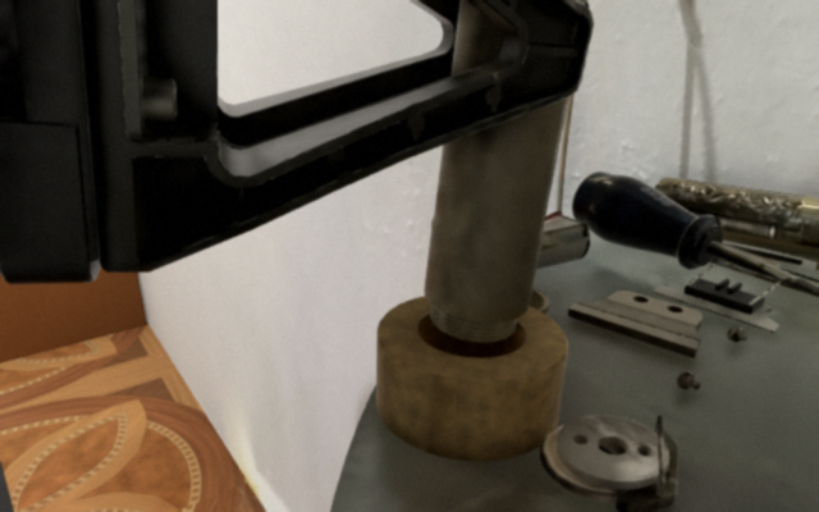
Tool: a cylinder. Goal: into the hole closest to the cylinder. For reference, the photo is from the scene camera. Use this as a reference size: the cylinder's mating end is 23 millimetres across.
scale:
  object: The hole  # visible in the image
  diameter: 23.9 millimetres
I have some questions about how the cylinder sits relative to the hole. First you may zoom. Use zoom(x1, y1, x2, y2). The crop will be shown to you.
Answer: zoom(280, 30, 670, 420)
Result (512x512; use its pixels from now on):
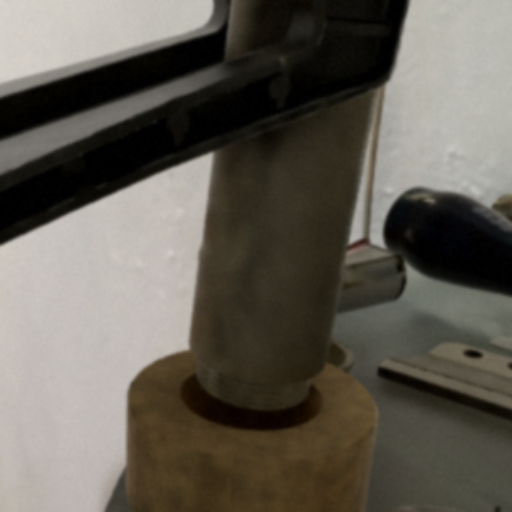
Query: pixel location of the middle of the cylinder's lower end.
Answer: x=251, y=382
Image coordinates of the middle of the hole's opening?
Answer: x=251, y=394
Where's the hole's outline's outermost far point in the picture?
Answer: x=253, y=364
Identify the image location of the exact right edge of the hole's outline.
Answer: x=323, y=400
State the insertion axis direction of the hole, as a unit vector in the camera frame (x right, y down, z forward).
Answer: [-0.03, 0.94, 0.35]
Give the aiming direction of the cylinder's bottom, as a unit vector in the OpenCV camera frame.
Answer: [-0.10, 0.92, 0.38]
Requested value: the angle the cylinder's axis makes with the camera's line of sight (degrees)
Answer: 62 degrees
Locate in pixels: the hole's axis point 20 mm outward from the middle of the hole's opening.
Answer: x=259, y=282
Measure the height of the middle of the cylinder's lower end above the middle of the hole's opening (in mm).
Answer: 1 mm
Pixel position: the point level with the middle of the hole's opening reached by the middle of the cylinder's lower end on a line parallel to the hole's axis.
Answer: x=251, y=389
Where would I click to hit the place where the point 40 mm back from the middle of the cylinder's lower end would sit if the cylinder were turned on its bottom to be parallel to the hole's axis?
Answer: x=269, y=145
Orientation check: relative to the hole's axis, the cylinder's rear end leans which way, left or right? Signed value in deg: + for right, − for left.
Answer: 4
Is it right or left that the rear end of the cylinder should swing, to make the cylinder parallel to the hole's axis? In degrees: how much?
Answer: left, 4 degrees
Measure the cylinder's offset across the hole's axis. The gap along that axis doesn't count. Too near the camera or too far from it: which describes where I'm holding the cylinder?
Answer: Too far from it.
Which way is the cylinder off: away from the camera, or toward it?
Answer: away
